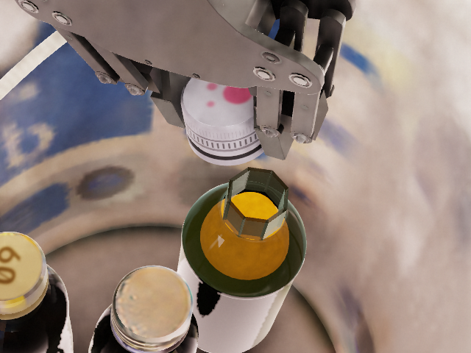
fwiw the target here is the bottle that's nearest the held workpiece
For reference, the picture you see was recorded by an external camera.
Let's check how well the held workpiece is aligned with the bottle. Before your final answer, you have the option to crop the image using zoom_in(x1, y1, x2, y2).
zoom_in(120, 50, 340, 270)
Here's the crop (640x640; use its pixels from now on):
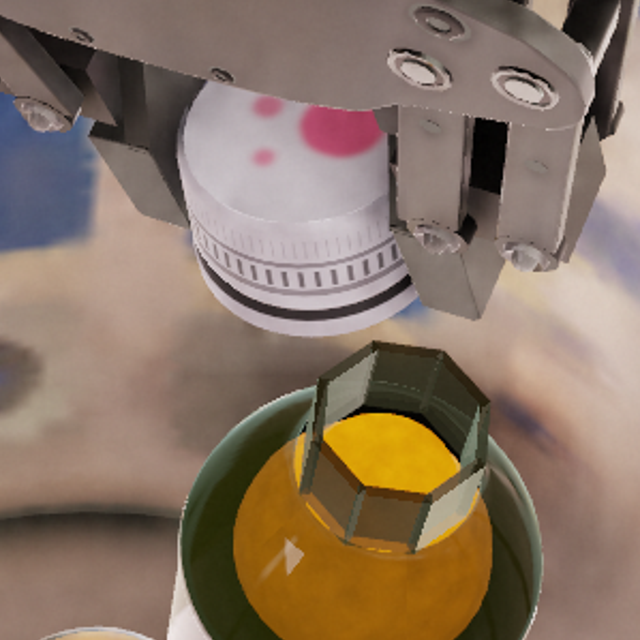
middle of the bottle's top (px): [401, 420]
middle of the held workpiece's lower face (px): [322, 234]
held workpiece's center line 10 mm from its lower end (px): [313, 178]
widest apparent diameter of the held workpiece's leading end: 255 px
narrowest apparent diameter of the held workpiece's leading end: 196 px
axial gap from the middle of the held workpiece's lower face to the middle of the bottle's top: 34.6 mm
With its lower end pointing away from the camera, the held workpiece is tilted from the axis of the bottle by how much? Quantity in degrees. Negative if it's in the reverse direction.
-4
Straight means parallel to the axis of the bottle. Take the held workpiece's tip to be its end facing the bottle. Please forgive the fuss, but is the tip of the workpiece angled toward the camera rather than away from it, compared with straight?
Yes
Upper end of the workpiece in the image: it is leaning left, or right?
left
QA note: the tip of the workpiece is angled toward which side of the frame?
Right
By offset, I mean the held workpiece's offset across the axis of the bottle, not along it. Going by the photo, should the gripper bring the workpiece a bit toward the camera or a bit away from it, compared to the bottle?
A bit toward the camera, 1.4 mm.
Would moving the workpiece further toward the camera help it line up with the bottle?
Yes
